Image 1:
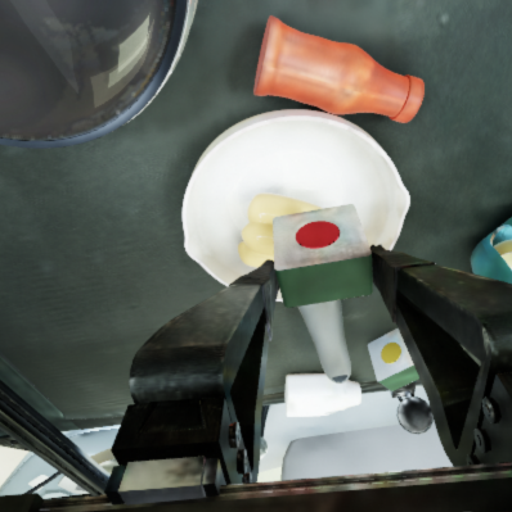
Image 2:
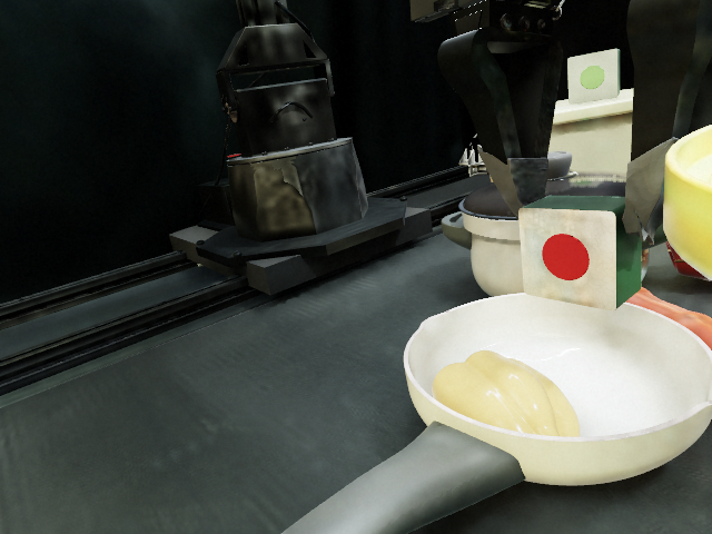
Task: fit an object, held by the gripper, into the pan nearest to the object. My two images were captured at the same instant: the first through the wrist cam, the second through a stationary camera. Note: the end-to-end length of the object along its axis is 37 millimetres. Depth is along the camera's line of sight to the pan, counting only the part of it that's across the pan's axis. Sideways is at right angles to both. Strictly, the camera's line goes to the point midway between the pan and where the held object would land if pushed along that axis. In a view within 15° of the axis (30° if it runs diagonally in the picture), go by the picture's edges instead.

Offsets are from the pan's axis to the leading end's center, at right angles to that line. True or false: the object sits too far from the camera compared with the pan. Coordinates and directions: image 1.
False
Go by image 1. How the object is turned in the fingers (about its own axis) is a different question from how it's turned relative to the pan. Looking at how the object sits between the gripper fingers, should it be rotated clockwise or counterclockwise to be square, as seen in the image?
Clockwise
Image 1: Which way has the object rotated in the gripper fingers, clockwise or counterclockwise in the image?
Counterclockwise
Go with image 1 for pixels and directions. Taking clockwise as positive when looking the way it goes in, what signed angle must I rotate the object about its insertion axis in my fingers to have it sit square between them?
4°
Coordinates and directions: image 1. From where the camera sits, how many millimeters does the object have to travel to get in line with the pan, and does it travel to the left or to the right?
9.9 mm, to the left
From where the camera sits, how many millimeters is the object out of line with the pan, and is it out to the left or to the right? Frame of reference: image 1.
9.9 mm, to the right
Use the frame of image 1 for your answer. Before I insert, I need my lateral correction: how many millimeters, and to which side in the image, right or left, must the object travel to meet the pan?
9.9 mm, left
